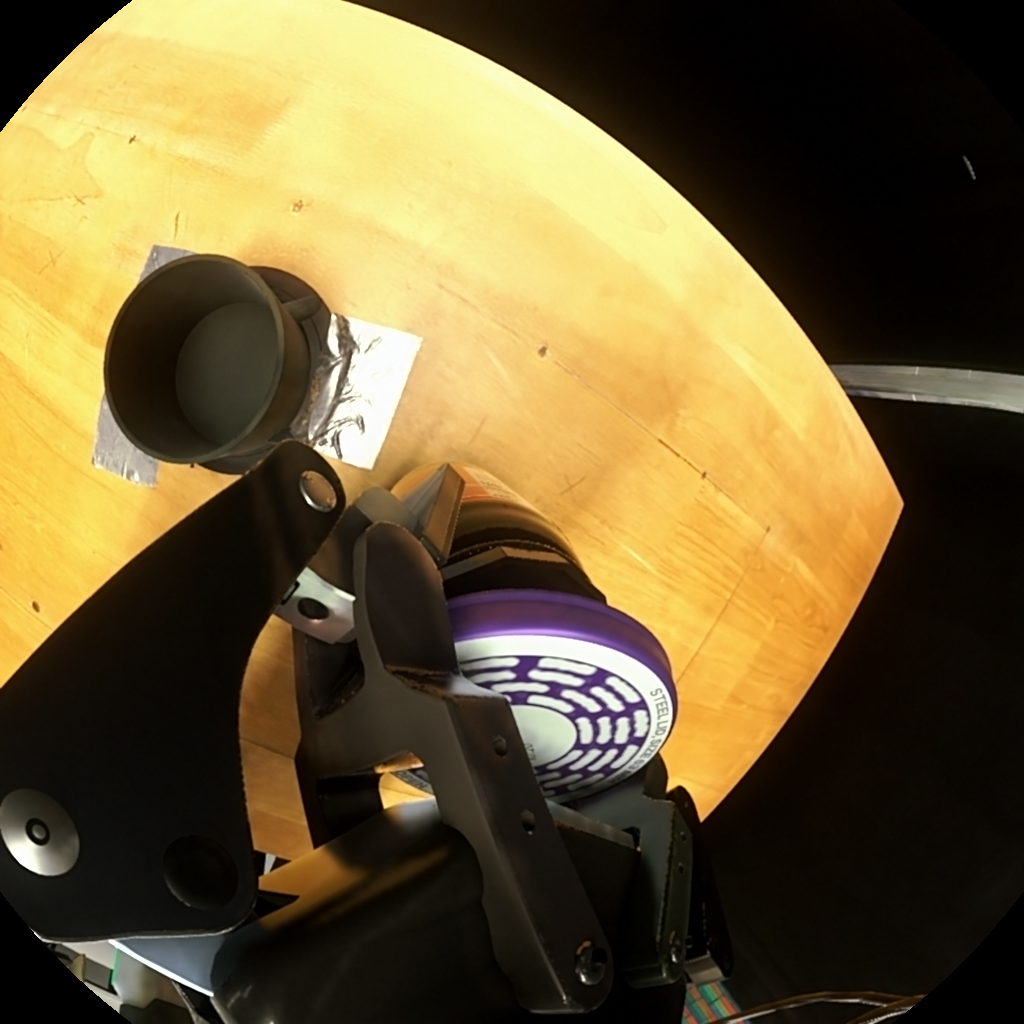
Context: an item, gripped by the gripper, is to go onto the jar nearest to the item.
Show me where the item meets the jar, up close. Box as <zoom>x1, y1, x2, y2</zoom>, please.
<zoom>130, 370, 690, 930</zoom>
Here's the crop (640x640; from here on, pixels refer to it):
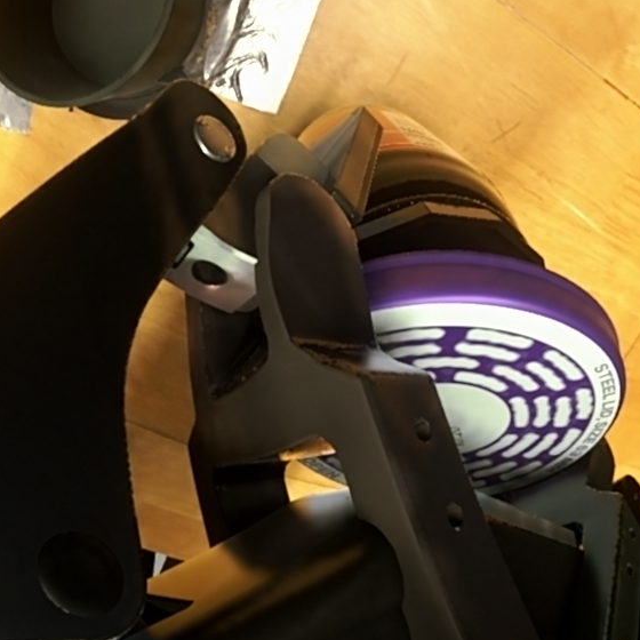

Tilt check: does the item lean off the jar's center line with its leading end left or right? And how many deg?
Right, 18 degrees

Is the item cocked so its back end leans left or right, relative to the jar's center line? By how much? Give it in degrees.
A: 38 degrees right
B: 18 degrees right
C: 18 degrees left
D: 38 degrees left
C

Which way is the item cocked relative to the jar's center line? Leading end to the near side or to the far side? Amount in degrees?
Near side, 7 degrees

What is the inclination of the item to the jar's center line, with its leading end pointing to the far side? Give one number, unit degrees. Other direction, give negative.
-7

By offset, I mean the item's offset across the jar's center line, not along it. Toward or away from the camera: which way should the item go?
Away from the camera

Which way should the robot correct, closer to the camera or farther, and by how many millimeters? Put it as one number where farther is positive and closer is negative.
+5.2 mm
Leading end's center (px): (440, 389)
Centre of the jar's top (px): (435, 336)
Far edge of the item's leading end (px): (487, 465)
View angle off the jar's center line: 38 degrees
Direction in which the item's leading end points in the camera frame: [-0.02, -0.46, 0.89]
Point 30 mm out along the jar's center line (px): (480, 423)

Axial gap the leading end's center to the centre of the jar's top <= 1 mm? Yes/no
No
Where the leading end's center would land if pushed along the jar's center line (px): (412, 326)
